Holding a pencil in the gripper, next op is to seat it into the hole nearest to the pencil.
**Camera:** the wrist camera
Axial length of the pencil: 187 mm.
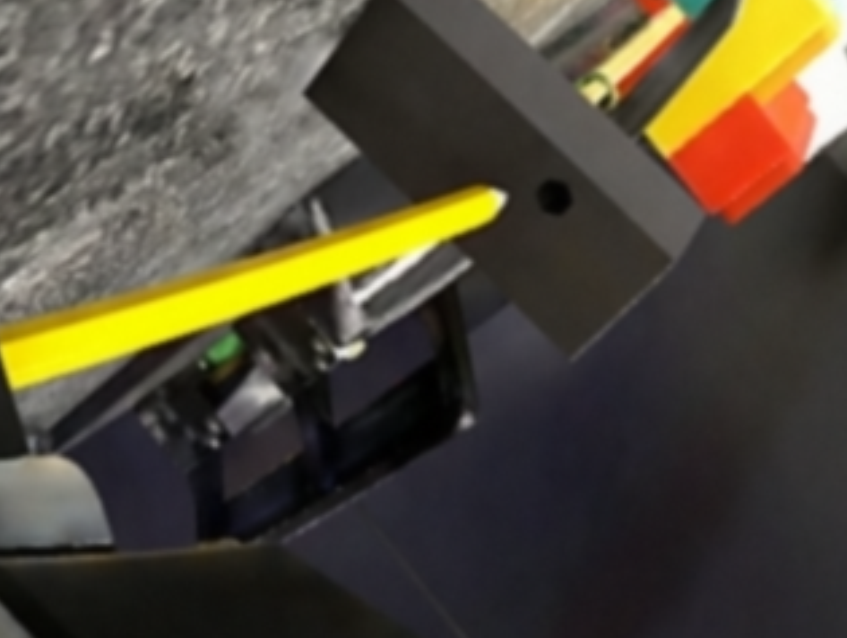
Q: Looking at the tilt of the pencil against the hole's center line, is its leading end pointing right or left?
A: right
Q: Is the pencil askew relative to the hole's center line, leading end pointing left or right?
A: right
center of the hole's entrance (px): [554, 197]
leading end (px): [503, 195]
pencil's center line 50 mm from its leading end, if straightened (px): [398, 286]
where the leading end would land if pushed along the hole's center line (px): [510, 189]
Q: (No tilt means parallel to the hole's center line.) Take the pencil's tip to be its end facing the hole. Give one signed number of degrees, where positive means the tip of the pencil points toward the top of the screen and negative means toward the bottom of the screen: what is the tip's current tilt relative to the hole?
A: -9
